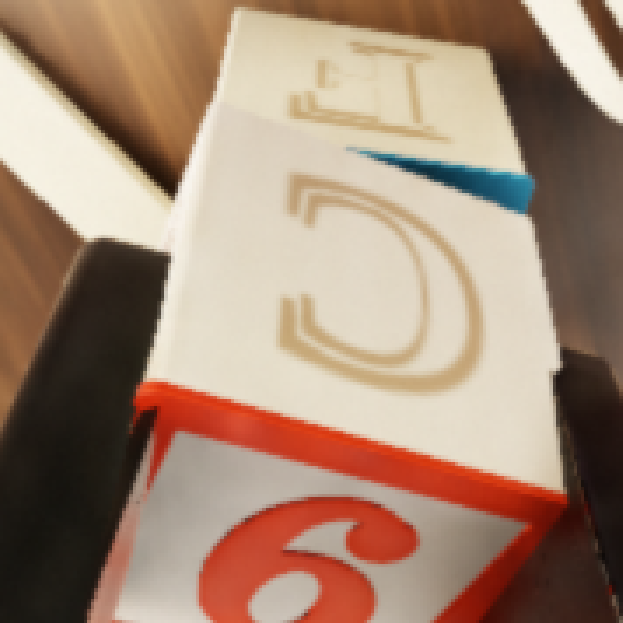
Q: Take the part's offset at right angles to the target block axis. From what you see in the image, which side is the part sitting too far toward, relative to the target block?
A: The left

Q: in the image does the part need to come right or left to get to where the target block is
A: right

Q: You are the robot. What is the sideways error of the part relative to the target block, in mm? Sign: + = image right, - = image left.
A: -2.8 mm

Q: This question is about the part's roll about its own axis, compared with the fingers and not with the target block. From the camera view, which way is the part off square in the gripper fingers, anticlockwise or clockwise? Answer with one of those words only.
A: clockwise

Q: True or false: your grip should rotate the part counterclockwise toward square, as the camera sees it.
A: True

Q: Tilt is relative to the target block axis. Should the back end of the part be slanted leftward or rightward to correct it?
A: It should be slanted rightward.

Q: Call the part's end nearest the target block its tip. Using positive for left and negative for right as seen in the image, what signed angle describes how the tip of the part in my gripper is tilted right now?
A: -2°

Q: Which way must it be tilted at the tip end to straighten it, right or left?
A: left

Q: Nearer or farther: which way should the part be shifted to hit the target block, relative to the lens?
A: Farther

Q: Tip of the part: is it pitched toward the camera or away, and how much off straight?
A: Toward, 7°

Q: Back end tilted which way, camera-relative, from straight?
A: Away from the camera.

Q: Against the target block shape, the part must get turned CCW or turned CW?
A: CCW
